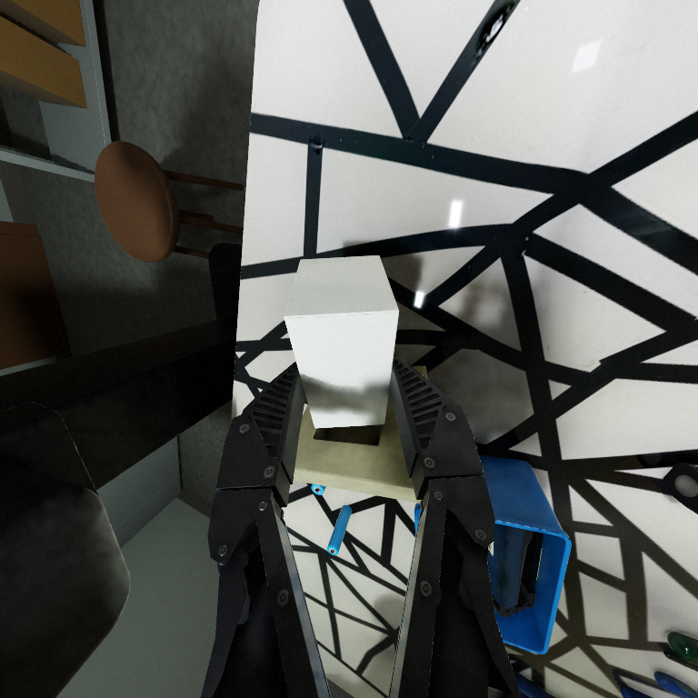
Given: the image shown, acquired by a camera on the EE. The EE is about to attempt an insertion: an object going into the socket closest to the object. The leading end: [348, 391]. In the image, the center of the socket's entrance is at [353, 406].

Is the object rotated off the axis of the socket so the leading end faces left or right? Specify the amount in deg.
Left, 10°
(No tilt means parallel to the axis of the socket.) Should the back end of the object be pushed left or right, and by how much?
Left, 10°
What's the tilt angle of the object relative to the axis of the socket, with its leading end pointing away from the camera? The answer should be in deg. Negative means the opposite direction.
9
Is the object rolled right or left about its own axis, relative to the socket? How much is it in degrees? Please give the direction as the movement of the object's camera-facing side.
Right, 16°
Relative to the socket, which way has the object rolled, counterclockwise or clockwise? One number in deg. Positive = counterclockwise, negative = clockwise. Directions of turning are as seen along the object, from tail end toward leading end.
16
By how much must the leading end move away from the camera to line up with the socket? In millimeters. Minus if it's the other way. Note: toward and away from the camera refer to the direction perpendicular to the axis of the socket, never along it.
-2.5
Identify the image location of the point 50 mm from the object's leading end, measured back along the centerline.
[345, 352]
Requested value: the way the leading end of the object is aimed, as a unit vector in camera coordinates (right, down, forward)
[0.04, 0.73, 0.68]
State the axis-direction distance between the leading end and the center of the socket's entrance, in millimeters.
19.8 mm
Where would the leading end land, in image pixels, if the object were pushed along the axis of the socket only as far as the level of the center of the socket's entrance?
[353, 404]
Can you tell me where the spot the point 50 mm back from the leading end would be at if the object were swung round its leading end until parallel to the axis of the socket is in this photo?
[332, 350]
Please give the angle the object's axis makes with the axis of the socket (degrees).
14°
